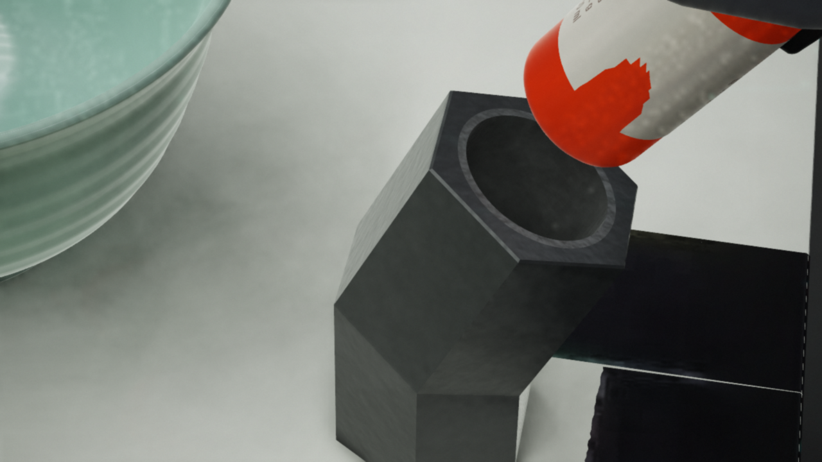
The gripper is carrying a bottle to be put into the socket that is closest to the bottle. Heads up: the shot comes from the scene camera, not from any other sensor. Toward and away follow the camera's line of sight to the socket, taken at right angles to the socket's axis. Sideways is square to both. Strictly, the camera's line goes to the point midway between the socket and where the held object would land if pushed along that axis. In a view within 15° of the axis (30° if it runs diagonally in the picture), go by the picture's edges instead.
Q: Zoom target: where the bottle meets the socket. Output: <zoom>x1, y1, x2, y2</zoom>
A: <zoom>380, 0, 770, 390</zoom>
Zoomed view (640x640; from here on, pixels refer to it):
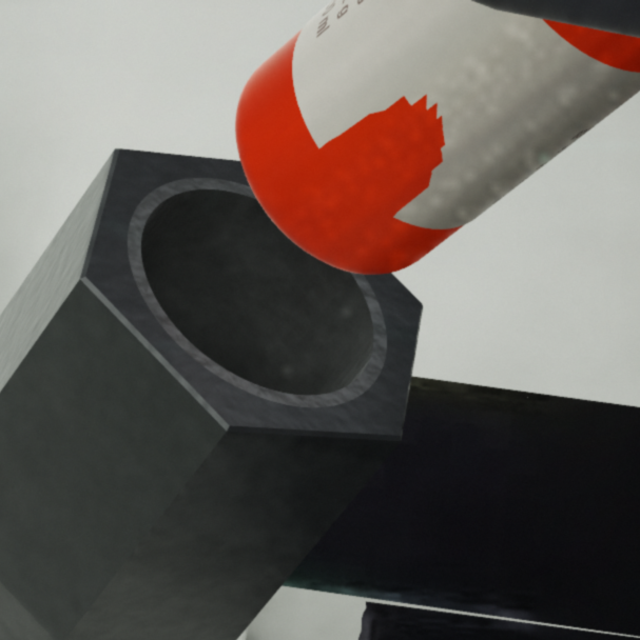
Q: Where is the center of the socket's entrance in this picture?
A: (258, 290)
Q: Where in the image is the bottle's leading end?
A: (324, 175)
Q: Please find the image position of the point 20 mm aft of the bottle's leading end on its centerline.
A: (420, 95)
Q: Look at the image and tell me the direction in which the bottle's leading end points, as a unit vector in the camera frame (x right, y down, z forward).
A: [-0.55, 0.46, 0.70]
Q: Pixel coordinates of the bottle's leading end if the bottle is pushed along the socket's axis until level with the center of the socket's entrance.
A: (224, 309)
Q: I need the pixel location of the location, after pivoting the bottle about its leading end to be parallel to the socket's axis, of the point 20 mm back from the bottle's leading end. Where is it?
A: (402, 70)
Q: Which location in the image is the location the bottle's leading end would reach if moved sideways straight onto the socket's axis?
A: (358, 157)
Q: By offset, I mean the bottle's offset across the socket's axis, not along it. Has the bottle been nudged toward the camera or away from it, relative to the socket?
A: Toward it
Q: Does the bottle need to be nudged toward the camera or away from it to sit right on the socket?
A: Away from it
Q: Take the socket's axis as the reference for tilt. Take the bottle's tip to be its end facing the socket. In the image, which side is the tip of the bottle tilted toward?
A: Left
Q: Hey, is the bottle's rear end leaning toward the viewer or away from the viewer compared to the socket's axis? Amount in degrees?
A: toward, 4.4°
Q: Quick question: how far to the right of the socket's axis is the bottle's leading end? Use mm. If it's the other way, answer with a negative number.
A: -2.2
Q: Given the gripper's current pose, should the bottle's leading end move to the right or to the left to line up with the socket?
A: right
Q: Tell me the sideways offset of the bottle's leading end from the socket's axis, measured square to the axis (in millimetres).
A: 8.0 mm
